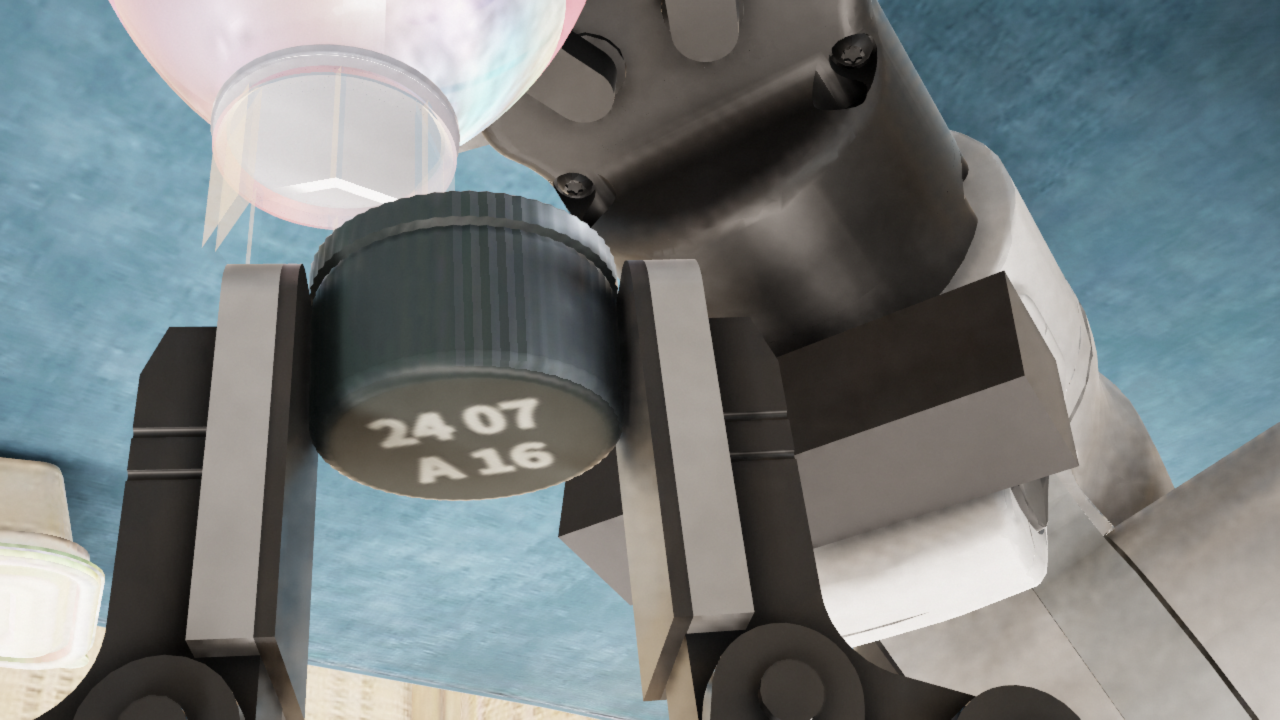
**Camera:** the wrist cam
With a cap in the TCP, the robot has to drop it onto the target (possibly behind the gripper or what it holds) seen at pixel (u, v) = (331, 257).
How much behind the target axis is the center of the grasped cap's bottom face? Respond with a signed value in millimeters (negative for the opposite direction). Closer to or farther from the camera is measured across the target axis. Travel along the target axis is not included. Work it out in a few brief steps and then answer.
Leading end at [465, 280], target at [331, 257]
Gap along the axis ≈ 5.0 mm
Pushed straight on, it lands at [464, 241]
Its miss has a component of 20.1 px toward the viewer
Scale that way ≈ 5.75 px/mm
Offset = 20.1 / 5.75 = 3.5 mm
Answer: -3.5
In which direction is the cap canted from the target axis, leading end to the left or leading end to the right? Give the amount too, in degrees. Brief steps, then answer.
Leading end at [465, 280]
10 mm back along its center line: [467, 365]
If it were straight, that would be at [466, 362]
The difference has a component of 1.0 px to the right
At about 10.18 px/mm, that's 1.0 / 10.18 = 0.1 mm
Its rear end leans asin(0.1 / 10) = 1° that way, so its leading end points to the left
Answer: left, 1°
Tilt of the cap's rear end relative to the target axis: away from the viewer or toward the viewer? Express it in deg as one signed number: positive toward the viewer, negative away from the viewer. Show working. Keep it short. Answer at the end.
If it were straight, the cap would be seen about 54° from end-on
It's seen about 57° from end-on
Its rear end leans 57 - 54 = 3° away from the viewer, so its leading end points toward the viewer
Answer: -3
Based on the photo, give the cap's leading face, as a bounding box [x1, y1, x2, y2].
[310, 189, 615, 354]
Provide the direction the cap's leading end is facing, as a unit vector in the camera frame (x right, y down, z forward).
[-0.09, -0.87, 0.48]
